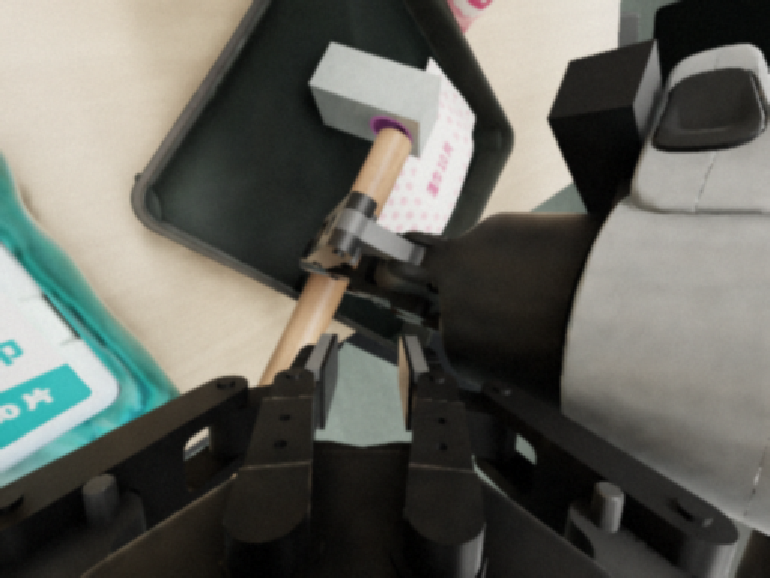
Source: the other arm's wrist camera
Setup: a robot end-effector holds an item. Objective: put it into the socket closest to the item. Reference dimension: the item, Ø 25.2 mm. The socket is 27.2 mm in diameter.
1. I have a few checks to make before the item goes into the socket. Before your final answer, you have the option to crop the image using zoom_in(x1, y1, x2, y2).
zoom_in(350, 70, 510, 230)
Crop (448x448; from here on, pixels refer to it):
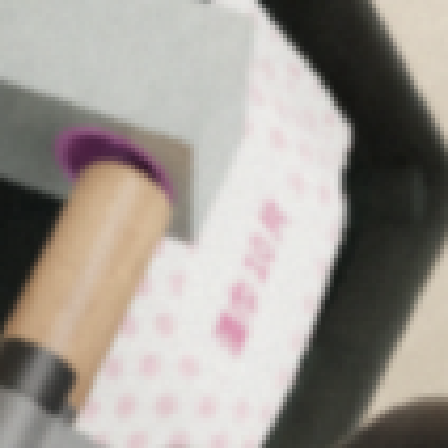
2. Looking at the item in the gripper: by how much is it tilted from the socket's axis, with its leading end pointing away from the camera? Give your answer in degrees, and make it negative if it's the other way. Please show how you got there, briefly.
If it were straight, the item would be seen about 61° from end-on
It's seen about 60° from end-on
Its rear end leans 61 - 60 = 1° nearer to the camera, so its leading end points further from the camera
Final answer: 1
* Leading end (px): [128, 192]
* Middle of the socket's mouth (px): [114, 173]
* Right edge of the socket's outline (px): [161, 200]
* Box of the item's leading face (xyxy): [83, 157, 173, 224]
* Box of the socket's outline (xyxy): [65, 135, 163, 209]
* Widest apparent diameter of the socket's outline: 110 px
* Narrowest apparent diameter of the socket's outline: 57 px
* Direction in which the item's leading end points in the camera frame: [0.40, -0.90, 0.17]
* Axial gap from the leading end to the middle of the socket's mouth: 2.5 mm
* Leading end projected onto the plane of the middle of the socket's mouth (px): [132, 183]
